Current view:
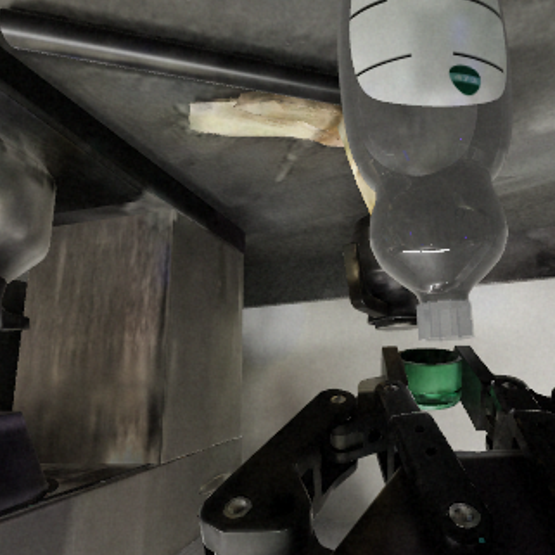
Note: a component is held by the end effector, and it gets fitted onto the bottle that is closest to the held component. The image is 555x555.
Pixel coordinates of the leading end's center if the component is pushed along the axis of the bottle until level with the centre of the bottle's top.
[426, 340]
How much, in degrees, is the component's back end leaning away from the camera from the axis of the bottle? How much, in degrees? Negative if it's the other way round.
17
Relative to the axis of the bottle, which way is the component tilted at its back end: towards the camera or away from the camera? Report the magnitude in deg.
Away, 17 degrees
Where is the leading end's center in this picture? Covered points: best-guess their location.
[427, 355]
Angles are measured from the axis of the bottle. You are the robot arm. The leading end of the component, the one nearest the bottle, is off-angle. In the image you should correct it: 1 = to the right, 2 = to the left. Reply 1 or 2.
2
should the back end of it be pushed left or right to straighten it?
right
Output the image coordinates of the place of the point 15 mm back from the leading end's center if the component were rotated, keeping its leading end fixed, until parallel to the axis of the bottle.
[430, 389]
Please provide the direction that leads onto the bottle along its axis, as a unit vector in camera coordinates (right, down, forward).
[-0.04, -0.98, 0.17]
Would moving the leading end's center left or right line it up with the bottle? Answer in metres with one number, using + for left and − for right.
-0.009
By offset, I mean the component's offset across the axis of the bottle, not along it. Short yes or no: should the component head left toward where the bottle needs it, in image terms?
No
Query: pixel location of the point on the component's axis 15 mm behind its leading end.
[427, 387]
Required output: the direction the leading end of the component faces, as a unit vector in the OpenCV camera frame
[-0.03, -0.99, -0.14]
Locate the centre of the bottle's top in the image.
[446, 339]
